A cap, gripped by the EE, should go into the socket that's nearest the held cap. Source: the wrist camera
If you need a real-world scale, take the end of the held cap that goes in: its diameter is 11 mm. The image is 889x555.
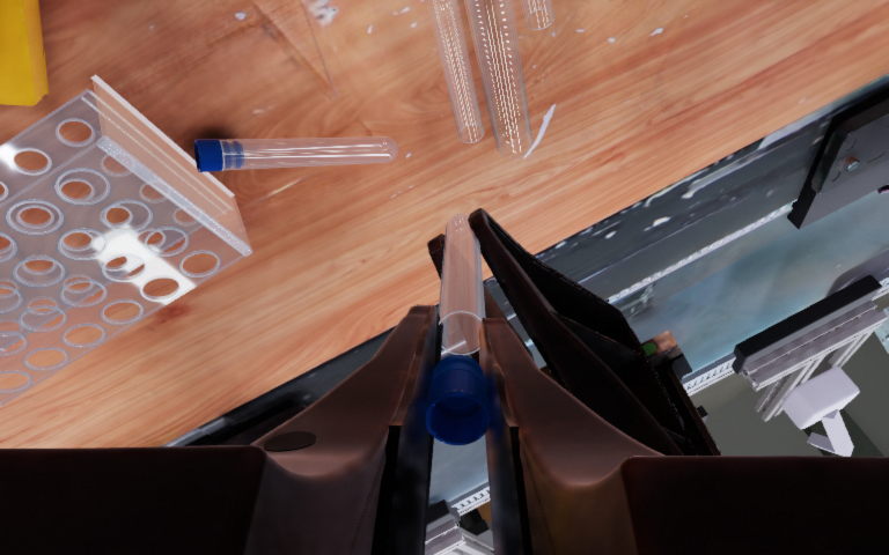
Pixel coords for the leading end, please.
[458, 372]

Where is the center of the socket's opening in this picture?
[461, 333]

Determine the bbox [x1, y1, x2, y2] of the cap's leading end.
[433, 351, 483, 392]

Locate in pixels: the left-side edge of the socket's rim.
[437, 333]

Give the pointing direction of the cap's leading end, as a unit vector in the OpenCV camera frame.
[0.03, -0.41, 0.91]

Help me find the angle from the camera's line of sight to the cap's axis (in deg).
33

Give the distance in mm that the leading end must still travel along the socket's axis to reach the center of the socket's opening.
12.4 mm

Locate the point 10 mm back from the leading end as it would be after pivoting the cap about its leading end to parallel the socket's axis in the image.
[457, 399]

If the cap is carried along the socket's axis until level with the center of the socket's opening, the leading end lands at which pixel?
[458, 343]

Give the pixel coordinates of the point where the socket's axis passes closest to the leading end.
[461, 362]

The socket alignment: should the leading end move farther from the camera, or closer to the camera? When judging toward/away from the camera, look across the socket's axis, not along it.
closer

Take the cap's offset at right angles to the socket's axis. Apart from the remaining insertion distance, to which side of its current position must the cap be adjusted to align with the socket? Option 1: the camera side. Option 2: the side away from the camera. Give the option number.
1

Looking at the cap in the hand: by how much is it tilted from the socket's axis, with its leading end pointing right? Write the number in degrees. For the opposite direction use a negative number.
0
